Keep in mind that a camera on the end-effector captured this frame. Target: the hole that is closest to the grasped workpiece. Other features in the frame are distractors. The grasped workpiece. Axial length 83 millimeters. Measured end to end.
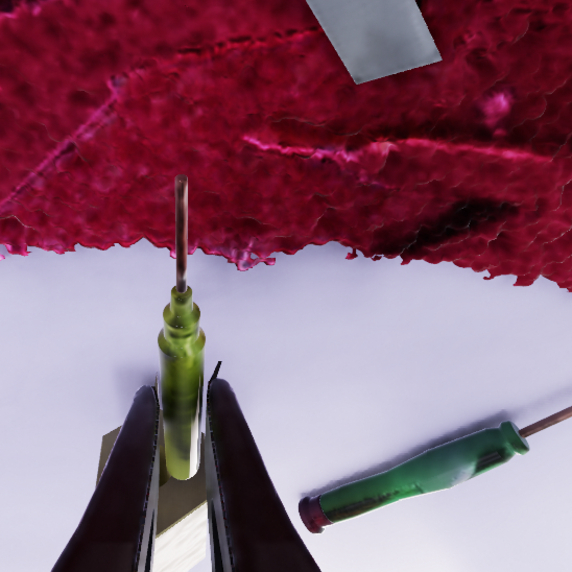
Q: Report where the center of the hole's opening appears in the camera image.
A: [152, 466]
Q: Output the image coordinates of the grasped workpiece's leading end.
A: [182, 462]
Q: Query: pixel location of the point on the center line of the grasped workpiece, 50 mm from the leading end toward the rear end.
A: [181, 328]
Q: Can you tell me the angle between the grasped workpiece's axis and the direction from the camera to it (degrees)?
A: 24°
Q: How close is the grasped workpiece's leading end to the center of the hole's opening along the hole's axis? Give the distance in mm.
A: 19.3 mm
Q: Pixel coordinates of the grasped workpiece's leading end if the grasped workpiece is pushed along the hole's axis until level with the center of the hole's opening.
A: [183, 497]
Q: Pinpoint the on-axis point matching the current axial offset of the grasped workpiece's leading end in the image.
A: [148, 429]
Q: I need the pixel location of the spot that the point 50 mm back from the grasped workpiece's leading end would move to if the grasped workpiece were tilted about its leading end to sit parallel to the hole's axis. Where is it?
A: [179, 328]
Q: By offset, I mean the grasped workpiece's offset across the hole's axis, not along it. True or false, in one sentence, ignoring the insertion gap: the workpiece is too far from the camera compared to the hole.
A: False, it is not too far from the camera.
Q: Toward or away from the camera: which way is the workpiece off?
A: Toward the camera
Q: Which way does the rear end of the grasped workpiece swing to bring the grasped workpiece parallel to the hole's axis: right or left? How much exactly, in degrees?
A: 0°
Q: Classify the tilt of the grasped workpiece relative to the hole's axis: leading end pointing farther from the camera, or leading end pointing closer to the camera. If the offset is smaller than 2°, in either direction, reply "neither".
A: neither
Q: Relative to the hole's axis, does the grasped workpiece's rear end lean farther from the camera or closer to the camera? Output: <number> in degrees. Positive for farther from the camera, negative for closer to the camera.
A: 0
